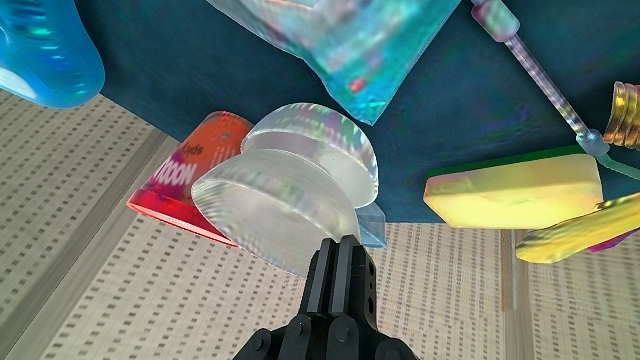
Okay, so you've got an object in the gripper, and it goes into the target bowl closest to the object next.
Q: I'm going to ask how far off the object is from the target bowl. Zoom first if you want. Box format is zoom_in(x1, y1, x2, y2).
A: zoom_in(150, 80, 410, 340)
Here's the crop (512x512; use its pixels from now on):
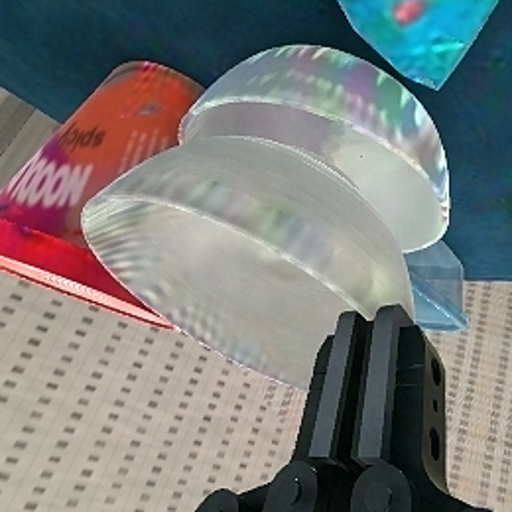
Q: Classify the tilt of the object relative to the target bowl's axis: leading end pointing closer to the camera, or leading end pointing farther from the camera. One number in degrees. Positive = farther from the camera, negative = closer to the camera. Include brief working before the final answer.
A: If it were straight, the object would be seen about 67° from end-on
It's seen about 56° from end-on
Its tail end leans 67 - 56 = 11° closer to the camera, so its leading end points farther from the camera
Final answer: 11
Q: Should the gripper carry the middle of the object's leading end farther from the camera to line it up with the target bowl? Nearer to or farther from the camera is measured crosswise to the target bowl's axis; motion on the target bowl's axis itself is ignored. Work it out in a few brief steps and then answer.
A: Leading end at (307, 197), target bowl at (309, 192)
Gap along the axis ≈ 7.3 mm
Pushed straight in, it lands at (313, 182)
Its miss has a component of 10.6 px closer to the camera
Scale that way ≈ 0.97 px/mm
Offset = 10.6 / 0.97 = 10.9 mm
Final answer: Yes
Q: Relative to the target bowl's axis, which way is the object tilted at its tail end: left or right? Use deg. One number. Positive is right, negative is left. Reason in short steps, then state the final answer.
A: Leading end at (307, 197)
50 mm back along its center line: (244, 300)
If it were straight, that would be at (262, 315)
The difference has a component of 21.2 px left
At about 2.83 px/mm, that's 21.2 / 2.83 = 7.5 mm
Its tail end leans asin(7.5 / 50) = 9° that way, so its leading end points right
Final answer: -9
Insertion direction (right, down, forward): [0.31, -0.86, 0.41]
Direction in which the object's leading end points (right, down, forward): [0.40, -0.71, 0.58]
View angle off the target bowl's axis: 66°
